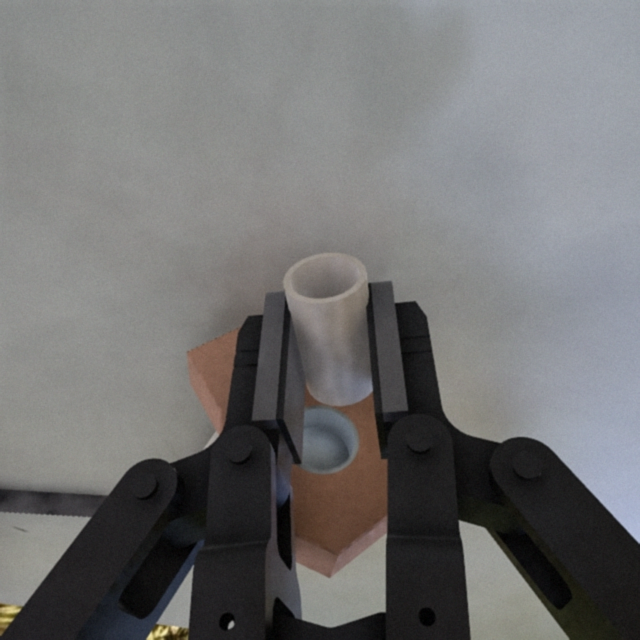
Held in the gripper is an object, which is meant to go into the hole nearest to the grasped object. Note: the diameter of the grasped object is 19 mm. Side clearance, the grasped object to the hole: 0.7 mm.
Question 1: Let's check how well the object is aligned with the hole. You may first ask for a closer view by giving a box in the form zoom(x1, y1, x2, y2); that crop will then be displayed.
zoom(220, 250, 510, 540)
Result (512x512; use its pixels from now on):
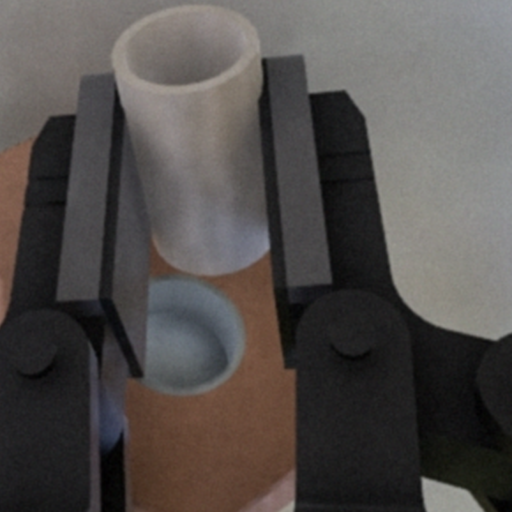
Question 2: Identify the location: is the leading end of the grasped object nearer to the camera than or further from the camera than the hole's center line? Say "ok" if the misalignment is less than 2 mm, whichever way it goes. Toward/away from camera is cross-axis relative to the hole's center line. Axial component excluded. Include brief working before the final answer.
Leading end at (215, 226), hole at (178, 332)
Gap along the axis ≈ 25.7 mm
Pushed straight in, it lands at (194, 314)
Its miss has a component of 20.5 px further from the camera
Scale that way ≈ 5.14 px/mm
Offset = 20.5 / 5.14 = 4.0 mm
Answer: Further
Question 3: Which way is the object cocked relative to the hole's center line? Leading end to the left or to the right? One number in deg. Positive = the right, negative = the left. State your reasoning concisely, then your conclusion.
Leading end at (215, 226)
30 mm back along its center line: (188, 71)
If it were straight, that would be at (247, 90)
The difference has a component of 62.2 px to the left
At about 7.68 px/mm, that's 62.2 / 7.68 = 8.1 mm
Its back end leans asin(8.1 / 30) = 16° that way, so its leading end points to the right
Answer: 16
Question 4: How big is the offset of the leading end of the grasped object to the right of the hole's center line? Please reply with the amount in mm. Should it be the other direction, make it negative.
2.0
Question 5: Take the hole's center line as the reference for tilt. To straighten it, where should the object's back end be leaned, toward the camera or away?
It should be leaned toward the camera.
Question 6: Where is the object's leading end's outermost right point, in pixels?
(278, 229)
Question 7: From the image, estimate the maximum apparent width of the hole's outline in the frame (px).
122 px
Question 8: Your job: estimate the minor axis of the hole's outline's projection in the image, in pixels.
107 px
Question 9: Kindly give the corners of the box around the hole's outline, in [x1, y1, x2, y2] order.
[117, 280, 238, 388]
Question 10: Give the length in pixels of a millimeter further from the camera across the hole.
5.2
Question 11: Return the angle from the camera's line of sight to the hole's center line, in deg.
30°
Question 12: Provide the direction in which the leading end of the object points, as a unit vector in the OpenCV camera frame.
[0.14, 0.75, 0.64]
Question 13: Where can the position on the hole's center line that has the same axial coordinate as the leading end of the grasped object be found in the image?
(197, 244)
